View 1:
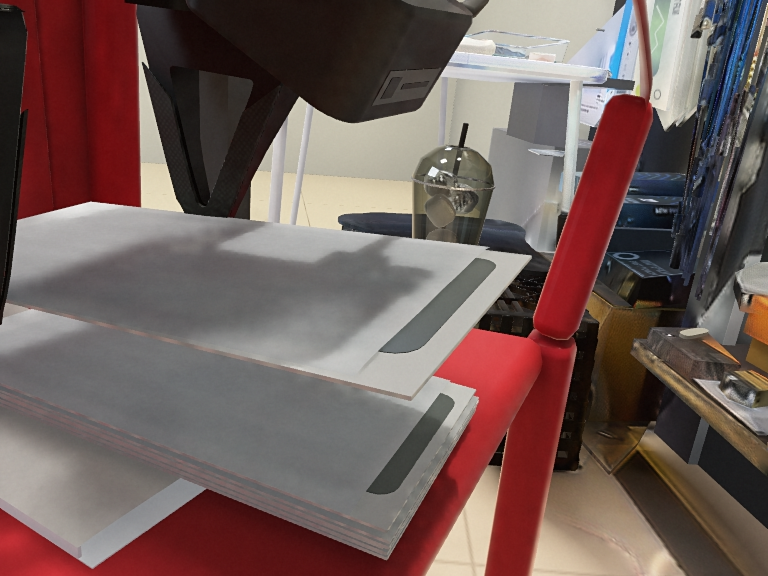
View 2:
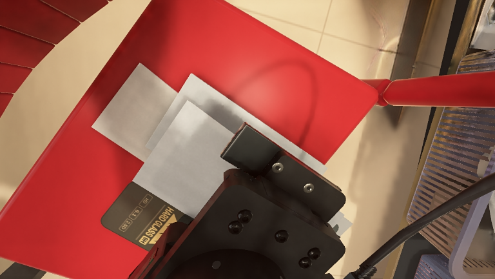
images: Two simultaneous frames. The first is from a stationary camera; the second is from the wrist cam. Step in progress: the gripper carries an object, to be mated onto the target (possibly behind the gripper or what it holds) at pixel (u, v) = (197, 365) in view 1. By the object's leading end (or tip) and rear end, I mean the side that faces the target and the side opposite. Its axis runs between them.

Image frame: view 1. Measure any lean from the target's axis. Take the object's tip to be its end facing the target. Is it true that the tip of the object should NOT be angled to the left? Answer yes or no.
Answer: no
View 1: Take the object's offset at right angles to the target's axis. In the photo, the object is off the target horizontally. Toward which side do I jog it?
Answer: The right side
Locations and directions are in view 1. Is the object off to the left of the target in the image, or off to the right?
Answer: It's off to the left.
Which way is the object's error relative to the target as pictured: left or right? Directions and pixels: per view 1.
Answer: Left
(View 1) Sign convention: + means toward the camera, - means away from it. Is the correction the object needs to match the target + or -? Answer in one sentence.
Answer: The correction is -.
